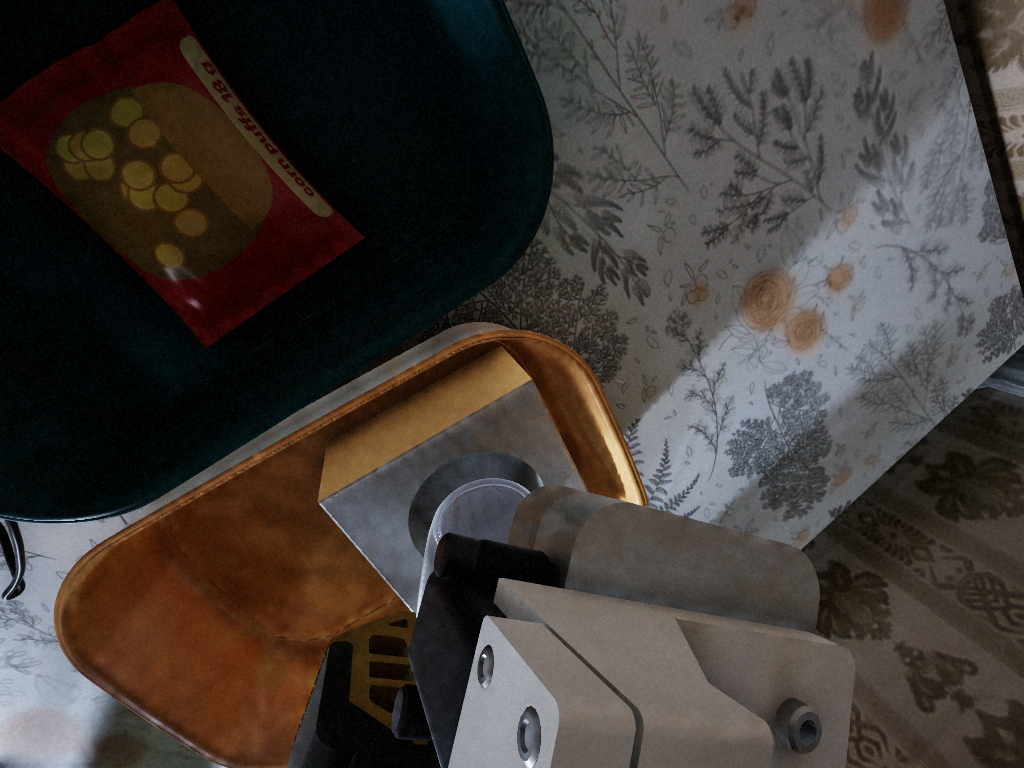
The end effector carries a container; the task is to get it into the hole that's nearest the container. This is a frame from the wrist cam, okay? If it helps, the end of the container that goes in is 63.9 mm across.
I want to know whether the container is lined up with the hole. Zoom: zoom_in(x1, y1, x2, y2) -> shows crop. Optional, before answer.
zoom_in(320, 360, 610, 650)
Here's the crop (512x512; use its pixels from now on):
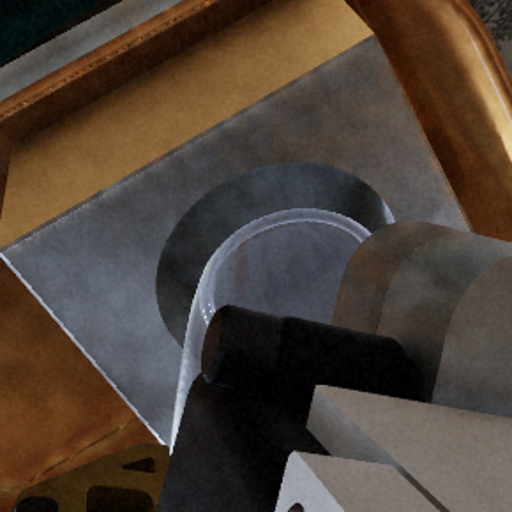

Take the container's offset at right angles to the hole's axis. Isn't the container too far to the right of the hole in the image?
Yes

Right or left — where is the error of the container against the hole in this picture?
Right

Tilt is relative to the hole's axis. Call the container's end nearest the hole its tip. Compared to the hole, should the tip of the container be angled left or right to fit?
Left.

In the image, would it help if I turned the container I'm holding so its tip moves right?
No

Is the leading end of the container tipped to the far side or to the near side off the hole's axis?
Near side

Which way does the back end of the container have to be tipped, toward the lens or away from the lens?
Toward the lens
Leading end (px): (293, 284)
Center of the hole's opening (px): (282, 273)
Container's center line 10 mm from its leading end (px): (299, 310)
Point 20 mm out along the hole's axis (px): (299, 320)
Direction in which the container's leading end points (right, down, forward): [-0.22, -0.41, 0.89]
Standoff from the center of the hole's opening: 5.8 mm
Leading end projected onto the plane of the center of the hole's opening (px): (288, 271)
